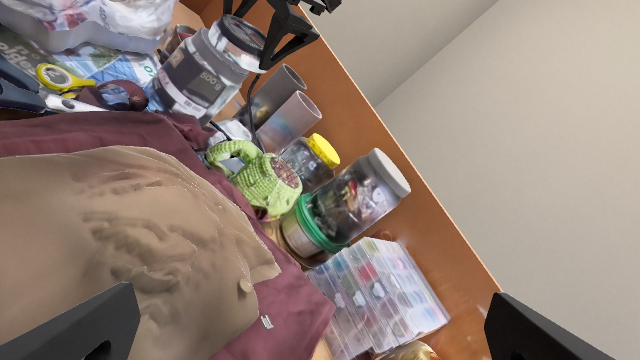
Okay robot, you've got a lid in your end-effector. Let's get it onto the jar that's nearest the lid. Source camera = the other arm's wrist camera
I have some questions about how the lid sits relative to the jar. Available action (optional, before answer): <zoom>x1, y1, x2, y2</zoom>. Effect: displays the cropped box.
<zoom>180, 10, 300, 130</zoom>
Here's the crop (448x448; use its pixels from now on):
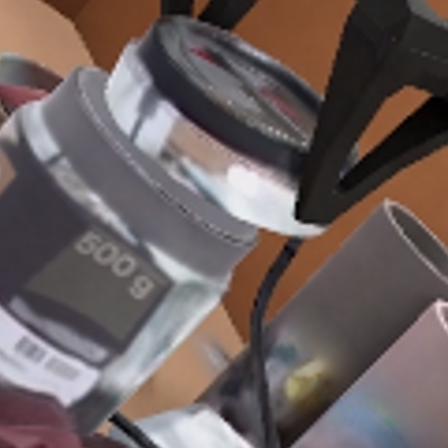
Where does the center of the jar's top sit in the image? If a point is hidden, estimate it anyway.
(171, 155)
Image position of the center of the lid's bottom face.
(222, 157)
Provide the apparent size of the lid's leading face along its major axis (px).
263 px
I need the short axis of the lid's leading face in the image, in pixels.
86 px
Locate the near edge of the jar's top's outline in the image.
(147, 179)
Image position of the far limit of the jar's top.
(192, 134)
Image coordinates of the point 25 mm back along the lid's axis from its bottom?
(256, 95)
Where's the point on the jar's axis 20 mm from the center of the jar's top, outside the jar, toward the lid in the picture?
(209, 113)
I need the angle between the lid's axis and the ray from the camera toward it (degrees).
70.1°
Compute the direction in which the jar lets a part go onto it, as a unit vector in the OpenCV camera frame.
[-0.73, 0.61, 0.32]
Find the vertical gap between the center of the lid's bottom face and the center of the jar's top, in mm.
13.4 mm
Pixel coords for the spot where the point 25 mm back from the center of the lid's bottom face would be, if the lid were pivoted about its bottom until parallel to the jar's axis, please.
(271, 104)
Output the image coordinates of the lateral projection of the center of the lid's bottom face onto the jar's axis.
(196, 127)
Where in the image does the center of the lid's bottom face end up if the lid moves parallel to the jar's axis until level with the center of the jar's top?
(196, 185)
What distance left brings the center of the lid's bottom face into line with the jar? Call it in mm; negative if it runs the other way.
+12.4
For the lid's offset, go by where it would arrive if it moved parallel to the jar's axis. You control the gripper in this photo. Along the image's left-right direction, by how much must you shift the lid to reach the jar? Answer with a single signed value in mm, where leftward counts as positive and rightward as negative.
+12.4 mm
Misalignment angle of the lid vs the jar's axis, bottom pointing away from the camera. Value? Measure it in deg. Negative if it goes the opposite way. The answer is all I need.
+6.0
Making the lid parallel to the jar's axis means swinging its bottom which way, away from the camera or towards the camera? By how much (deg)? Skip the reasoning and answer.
Towards, 6.0°
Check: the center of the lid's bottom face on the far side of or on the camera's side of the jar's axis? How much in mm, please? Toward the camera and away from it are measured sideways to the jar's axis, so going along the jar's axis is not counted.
Can't tell exactly from this view: somewhere between 16.0 mm to the camera's side and 4.0 mm to the far side. I'd look again from closer, or from another side.
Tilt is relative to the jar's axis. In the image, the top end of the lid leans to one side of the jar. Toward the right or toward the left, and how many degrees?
Toward the left, 12.2°
